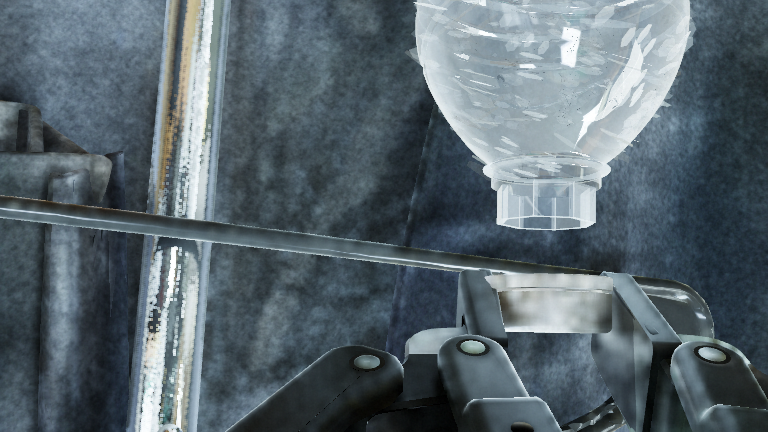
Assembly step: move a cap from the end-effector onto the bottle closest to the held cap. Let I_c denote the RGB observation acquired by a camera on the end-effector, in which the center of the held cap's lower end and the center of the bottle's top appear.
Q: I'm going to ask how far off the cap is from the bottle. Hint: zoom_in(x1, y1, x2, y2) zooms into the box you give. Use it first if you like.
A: zoom_in(420, 160, 650, 390)
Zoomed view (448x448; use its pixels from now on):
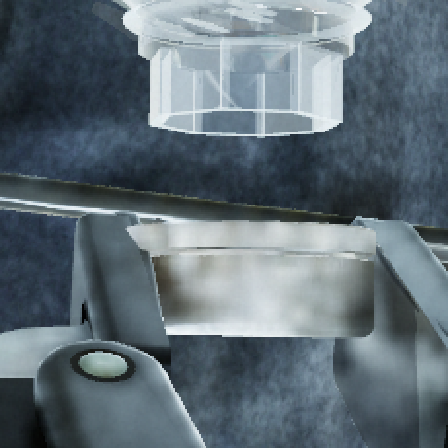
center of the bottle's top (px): (243, 123)
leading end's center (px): (246, 230)
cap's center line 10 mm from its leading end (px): (247, 318)
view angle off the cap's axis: 86°
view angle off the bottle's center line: 81°
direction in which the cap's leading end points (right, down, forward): [0.02, -0.99, 0.15]
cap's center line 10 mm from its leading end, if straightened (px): (245, 318)
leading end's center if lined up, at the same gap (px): (242, 234)
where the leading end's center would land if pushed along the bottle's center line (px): (247, 114)
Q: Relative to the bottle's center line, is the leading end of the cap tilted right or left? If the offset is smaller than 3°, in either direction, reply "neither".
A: neither
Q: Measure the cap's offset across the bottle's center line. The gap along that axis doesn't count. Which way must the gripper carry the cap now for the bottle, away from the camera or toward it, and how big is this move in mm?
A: Away from the camera, 7 mm.
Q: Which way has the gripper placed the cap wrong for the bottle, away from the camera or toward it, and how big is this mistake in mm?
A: Toward the camera, 7 mm.
